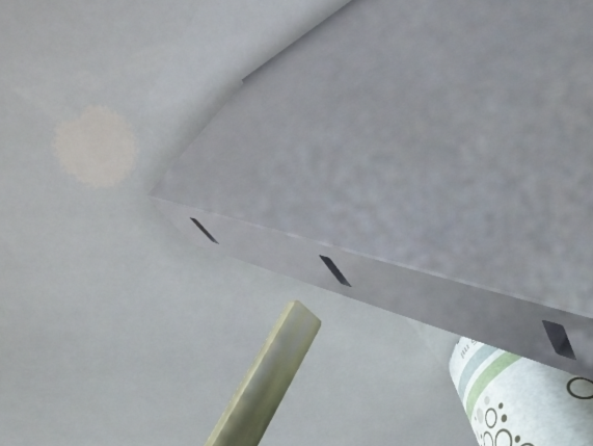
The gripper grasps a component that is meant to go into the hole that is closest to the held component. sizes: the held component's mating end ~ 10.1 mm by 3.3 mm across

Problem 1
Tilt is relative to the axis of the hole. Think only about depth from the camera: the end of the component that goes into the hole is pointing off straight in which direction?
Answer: Away from the camera
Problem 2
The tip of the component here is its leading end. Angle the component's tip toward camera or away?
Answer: toward
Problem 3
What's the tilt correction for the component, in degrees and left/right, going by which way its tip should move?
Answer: 6.7° right
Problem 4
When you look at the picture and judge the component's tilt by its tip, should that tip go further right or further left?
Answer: The tip should go further right.
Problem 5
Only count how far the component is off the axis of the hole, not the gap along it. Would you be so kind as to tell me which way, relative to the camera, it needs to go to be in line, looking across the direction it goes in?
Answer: Toward the camera
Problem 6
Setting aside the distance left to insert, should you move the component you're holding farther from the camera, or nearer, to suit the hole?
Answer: Nearer
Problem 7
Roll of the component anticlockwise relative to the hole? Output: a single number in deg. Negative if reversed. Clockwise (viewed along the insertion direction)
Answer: 10.9
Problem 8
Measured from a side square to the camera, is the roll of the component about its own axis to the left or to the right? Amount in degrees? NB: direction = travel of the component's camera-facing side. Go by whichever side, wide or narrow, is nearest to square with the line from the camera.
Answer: right, 32.6°
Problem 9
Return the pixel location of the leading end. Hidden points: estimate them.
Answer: (306, 311)
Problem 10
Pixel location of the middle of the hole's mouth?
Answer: (335, 271)
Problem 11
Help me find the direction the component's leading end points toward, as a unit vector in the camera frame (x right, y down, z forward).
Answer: [0.43, -0.83, 0.36]
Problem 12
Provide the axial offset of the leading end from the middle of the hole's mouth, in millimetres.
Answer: 9.8 mm
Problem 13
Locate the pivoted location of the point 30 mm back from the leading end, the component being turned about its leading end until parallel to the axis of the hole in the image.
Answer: (227, 417)
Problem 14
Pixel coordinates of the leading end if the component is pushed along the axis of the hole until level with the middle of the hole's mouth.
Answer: (330, 278)
